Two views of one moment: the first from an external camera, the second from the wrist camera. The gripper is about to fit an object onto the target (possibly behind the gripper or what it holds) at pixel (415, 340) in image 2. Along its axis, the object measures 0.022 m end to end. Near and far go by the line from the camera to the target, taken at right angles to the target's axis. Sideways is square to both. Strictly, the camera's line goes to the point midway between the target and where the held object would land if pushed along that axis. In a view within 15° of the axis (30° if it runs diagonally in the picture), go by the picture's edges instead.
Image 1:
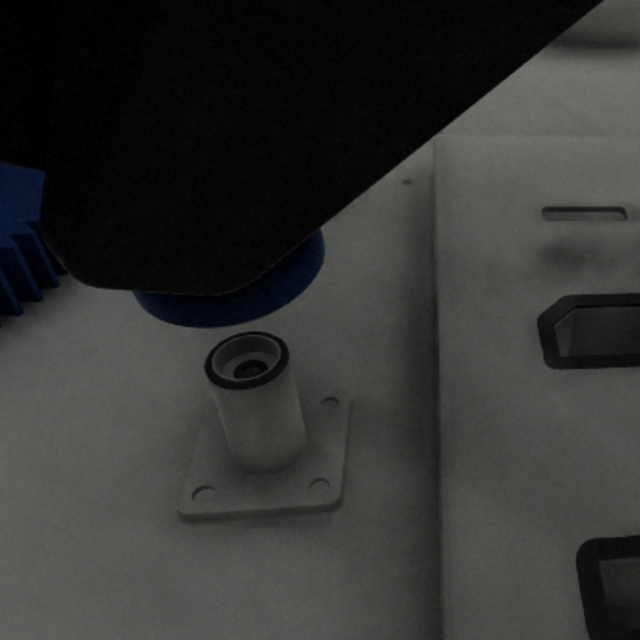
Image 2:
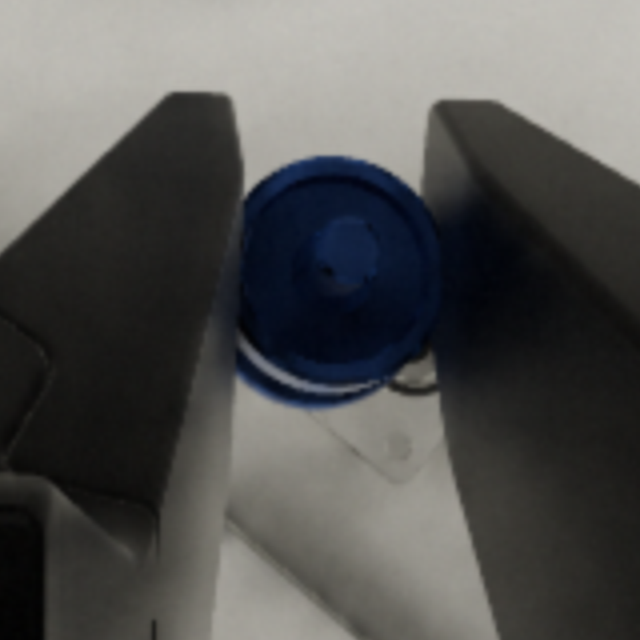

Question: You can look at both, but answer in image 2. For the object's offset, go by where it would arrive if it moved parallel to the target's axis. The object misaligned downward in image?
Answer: No

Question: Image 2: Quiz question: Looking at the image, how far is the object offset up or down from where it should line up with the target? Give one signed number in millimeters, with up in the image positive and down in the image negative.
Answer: +2.9 mm

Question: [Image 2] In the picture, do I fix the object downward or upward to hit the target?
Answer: Fix it downward in the picture.

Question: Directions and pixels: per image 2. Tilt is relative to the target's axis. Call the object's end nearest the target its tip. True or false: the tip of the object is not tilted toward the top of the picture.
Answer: True

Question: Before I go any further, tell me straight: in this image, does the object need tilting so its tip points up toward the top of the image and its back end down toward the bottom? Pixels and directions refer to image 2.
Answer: Yes

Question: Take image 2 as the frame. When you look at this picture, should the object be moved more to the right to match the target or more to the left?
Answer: right
